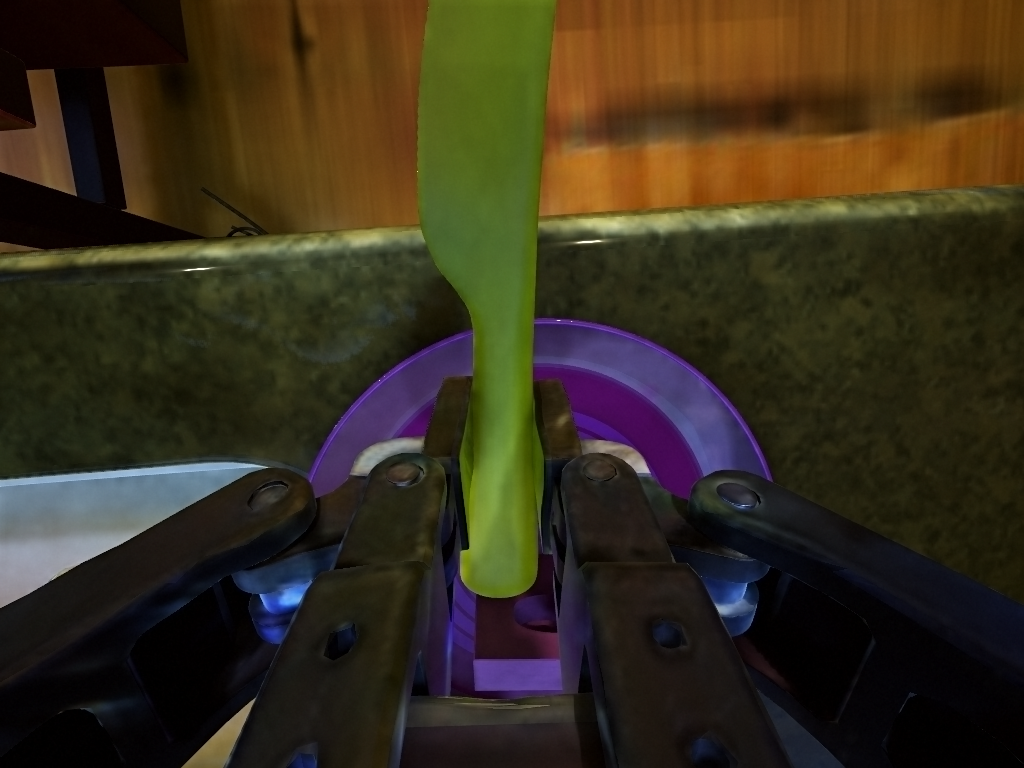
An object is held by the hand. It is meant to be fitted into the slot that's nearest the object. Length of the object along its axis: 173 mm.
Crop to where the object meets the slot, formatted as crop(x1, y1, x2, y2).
crop(360, 340, 700, 680)
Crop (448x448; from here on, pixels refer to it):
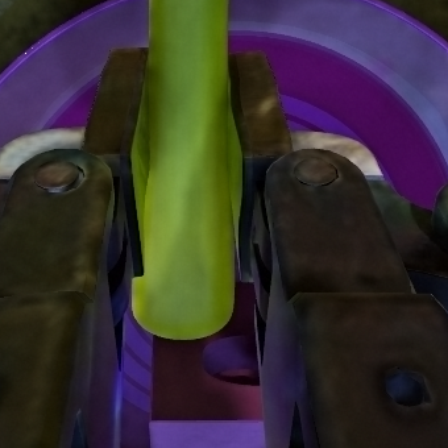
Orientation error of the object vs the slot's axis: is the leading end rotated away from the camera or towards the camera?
towards
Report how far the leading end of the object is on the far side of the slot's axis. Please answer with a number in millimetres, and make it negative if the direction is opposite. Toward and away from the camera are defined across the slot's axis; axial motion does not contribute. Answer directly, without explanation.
+1.0
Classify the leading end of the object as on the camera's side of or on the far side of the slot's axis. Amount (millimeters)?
far side, 1.0 mm
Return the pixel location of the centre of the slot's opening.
[255, 359]
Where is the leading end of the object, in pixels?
[182, 333]
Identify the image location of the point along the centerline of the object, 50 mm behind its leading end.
[186, 169]
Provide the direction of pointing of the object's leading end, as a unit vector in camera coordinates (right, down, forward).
[-0.03, 0.88, 0.48]
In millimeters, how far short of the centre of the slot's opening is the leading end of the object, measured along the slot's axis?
4.3 mm
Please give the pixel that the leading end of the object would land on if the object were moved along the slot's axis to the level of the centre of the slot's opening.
[182, 342]
